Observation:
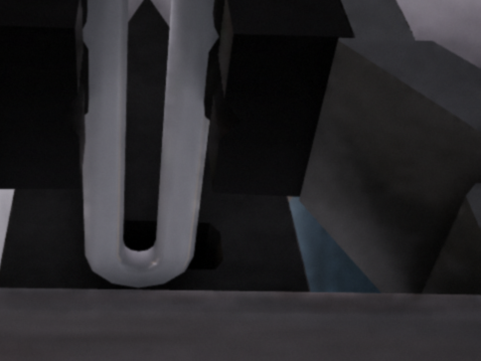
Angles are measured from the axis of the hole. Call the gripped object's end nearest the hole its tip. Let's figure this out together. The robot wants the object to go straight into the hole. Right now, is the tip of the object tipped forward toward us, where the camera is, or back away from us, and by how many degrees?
Back away from us, 4 degrees.
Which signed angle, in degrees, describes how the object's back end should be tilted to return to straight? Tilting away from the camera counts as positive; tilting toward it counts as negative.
+4°
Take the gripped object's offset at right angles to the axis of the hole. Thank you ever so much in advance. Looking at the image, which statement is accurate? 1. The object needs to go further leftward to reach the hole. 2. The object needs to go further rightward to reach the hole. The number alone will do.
2
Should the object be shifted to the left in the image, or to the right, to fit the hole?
It should be shifted to the right.
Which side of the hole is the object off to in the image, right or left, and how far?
Left, 1.9 mm
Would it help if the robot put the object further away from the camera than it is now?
Yes
